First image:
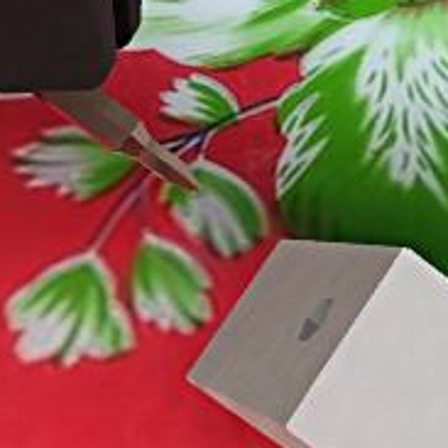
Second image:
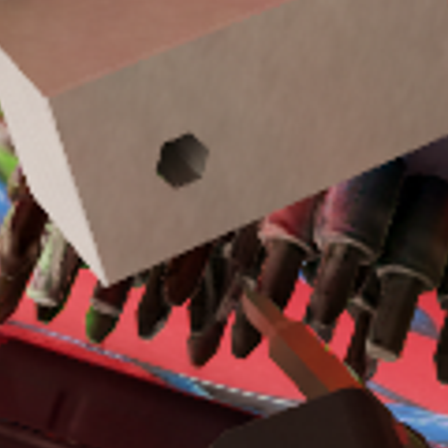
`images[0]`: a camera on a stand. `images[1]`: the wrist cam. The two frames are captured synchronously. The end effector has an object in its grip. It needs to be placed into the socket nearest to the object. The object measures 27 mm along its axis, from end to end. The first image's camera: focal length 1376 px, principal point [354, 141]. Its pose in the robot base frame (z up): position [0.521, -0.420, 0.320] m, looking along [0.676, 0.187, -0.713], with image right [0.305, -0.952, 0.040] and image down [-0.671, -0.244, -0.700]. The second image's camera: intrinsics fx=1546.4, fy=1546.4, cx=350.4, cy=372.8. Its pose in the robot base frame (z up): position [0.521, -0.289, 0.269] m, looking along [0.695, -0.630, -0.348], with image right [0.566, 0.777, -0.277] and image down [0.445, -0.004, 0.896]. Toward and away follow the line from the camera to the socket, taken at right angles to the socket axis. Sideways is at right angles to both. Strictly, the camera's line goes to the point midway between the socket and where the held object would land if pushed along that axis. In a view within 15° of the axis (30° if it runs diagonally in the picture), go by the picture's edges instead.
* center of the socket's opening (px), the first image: [316, 319]
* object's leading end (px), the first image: [198, 189]
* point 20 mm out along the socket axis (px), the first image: [164, 207]
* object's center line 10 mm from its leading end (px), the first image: [117, 129]
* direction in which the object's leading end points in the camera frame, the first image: [0.76, 0.59, 0.26]
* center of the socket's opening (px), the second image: [182, 161]
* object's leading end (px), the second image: [245, 293]
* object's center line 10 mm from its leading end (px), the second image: [297, 350]
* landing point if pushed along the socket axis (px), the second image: [160, 200]
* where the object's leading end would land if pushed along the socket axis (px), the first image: [342, 297]

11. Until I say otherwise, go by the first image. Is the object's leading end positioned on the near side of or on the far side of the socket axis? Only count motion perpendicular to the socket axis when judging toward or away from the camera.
near side

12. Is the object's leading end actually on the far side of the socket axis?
no

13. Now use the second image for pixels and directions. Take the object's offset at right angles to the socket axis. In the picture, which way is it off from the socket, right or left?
left

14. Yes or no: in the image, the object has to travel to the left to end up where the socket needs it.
No

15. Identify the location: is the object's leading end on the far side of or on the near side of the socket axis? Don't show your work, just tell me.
far side

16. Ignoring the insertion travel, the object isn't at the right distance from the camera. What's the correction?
Bring it closer to the camera.
